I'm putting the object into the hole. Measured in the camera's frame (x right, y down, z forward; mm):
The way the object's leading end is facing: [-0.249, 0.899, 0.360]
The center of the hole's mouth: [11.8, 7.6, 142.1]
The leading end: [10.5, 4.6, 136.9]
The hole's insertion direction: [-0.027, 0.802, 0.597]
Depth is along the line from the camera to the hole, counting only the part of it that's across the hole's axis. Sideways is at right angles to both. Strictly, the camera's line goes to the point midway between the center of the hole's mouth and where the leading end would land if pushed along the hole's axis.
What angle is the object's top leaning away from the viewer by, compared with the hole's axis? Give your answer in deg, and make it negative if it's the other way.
16
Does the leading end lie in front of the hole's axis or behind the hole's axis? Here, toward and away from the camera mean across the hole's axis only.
In front
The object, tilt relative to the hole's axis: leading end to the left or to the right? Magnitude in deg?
11 degrees left
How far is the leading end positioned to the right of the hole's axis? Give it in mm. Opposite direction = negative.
-1
